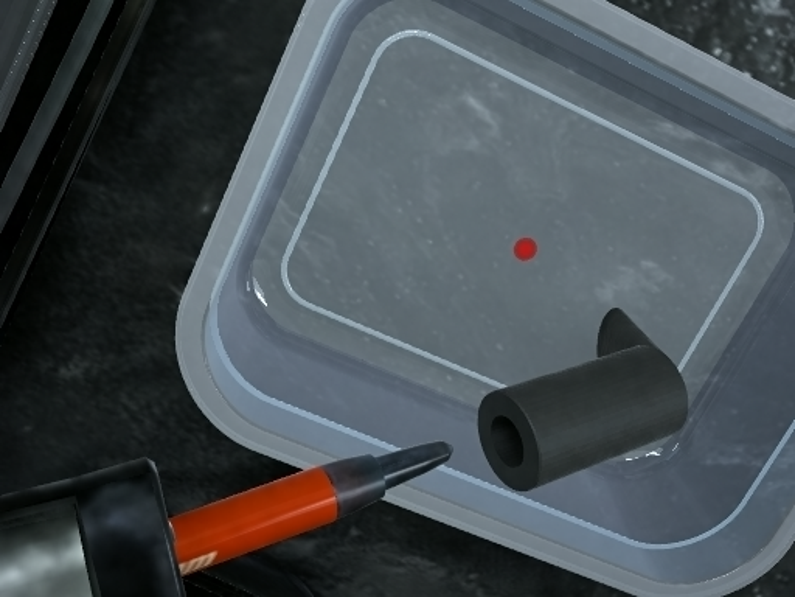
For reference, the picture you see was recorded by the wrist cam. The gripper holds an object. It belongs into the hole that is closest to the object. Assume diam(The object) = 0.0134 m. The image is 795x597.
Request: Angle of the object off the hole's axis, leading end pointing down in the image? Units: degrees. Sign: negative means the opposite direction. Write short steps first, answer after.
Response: Leading end at [451, 448]
50 mm back along its center line: [270, 513]
If it were straight, that would be at [268, 510]
The difference has a component of 3.3 px down in the image
At about 4.47 px/mm, that's 3.3 / 4.47 = 0.7 mm
Its rear end leans asin(0.7 / 50) = 1° that way, so its leading end points up in the image
Final answer: -1
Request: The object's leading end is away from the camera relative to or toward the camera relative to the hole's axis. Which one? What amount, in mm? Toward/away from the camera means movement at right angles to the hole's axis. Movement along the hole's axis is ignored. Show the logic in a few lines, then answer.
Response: Leading end at [451, 448], hole at [506, 441]
Gap along the axis ≈ 18.3 mm
Pushed straight in, it lands at [509, 428]
Its miss has a component of 6.9 px toward the camera
Scale that way ≈ 1.98 px/mm
Offset = 6.9 / 1.98 = 3.5 mm
Final answer: toward, 3.5 mm
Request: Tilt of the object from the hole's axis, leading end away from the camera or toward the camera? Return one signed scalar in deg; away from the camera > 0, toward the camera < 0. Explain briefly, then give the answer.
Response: If it were straight, the object would be seen about 62° from end-on
It's seen about 61° from end-on
Its rear end leans 62 - 61 = 1° toward the camera, so its leading end points away from the camera
Final answer: 1
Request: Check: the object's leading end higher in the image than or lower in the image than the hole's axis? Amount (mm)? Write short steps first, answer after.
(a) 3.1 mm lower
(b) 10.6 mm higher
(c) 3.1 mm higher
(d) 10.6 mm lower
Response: Leading end at [451, 448], hole at [506, 441]
Gap along the axis ≈ 18.3 mm
Pushed straight in, it lands at [509, 428]
Its miss has a component of 12.0 px up in the image
Scale that way ≈ 3.84 px/mm
Offset = 12.0 / 3.84 = 3.1 mm
Final answer: c
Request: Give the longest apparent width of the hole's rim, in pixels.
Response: 55 px
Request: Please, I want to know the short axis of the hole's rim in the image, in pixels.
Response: 28 px
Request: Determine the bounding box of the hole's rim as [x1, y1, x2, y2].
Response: [491, 415, 523, 468]
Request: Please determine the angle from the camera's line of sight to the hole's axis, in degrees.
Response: 58 deg
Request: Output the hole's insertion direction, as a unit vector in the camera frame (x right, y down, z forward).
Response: [0.86, -0.21, 0.46]
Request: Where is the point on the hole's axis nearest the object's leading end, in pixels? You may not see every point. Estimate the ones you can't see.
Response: [449, 461]
